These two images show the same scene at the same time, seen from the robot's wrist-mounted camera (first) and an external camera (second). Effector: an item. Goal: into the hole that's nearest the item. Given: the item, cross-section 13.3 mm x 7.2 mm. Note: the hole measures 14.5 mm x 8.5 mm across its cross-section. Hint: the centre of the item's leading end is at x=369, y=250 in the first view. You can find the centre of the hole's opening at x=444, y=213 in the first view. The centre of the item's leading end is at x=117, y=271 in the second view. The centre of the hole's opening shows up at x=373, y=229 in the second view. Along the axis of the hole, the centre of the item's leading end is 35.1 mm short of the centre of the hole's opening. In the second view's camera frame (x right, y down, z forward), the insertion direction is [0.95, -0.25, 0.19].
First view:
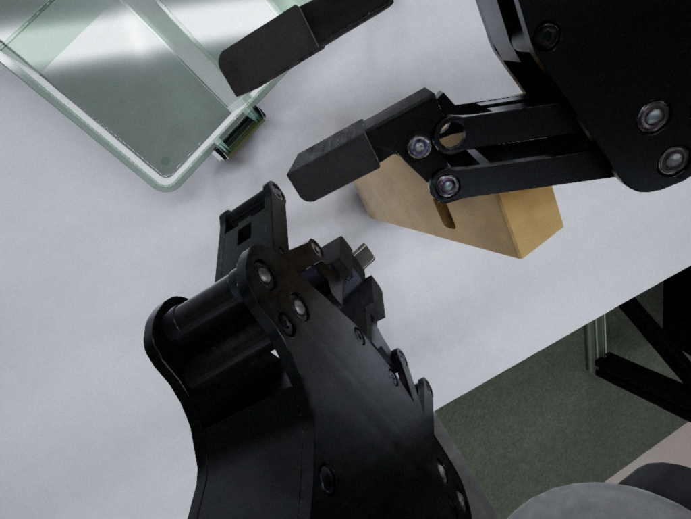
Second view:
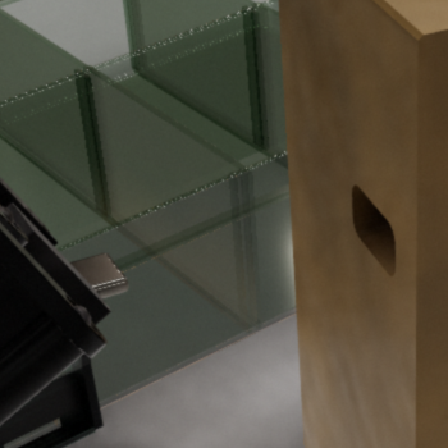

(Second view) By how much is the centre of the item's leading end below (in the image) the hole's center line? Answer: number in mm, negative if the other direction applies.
-3.2
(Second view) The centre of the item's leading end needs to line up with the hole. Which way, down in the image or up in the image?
down
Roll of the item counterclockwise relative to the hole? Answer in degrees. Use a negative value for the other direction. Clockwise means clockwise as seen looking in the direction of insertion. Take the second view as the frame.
-1
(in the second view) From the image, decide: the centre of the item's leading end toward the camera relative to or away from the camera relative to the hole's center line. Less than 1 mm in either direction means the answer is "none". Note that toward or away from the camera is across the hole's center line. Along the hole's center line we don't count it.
away
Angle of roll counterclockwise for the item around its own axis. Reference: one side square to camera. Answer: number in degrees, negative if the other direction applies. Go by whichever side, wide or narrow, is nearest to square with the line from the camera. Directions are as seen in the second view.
-36
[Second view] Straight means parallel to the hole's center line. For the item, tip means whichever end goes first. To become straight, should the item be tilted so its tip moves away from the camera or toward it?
It should be tilted so its tip moves toward the camera.
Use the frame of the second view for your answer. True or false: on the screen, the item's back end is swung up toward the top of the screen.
False
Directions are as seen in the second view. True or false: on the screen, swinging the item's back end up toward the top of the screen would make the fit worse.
False
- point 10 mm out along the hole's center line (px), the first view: x=425, y=226
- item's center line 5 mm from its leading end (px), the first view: x=360, y=259
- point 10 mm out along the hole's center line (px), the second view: x=305, y=247
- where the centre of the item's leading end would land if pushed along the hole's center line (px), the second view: x=358, y=209
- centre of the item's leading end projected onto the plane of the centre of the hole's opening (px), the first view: x=440, y=202
